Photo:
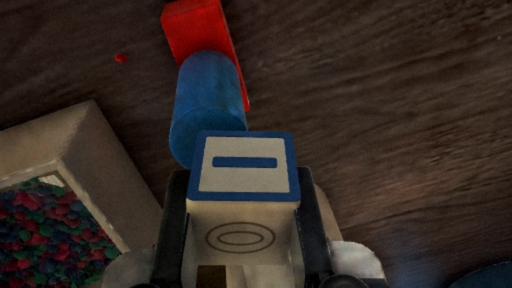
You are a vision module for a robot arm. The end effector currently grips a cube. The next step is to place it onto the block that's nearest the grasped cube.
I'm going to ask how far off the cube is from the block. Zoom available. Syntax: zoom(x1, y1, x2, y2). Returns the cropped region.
zoom(170, 68, 390, 288)
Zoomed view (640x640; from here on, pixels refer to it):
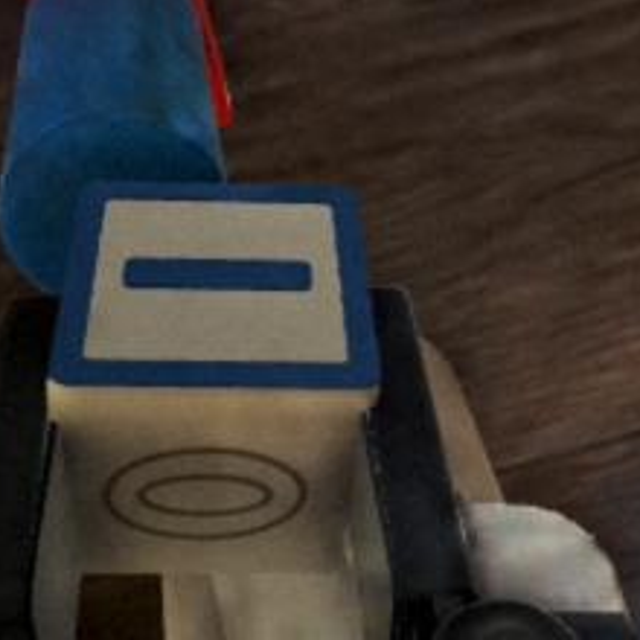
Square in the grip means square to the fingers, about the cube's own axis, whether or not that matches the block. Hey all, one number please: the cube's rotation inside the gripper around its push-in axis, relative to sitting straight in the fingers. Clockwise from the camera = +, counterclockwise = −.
5.4°
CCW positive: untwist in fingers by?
+5.4°
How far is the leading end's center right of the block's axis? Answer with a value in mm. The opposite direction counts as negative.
10.9
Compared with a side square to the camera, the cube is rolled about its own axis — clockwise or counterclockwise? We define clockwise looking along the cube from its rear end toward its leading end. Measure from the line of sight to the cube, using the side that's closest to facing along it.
Clockwise
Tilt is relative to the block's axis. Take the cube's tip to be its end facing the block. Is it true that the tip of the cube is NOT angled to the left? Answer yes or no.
yes
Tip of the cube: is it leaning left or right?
Right.
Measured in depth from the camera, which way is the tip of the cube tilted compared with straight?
Toward the camera
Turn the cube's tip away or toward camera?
away
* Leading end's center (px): (210, 285)
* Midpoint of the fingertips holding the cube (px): (206, 347)
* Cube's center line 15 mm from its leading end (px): (212, 383)
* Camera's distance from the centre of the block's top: 14.4 cm
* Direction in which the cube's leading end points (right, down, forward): [-0.04, -0.64, 0.77]
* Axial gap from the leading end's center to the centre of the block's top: 15.4 mm
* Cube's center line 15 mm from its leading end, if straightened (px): (221, 370)
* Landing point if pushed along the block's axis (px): (201, 214)
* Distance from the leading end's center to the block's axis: 10.9 mm
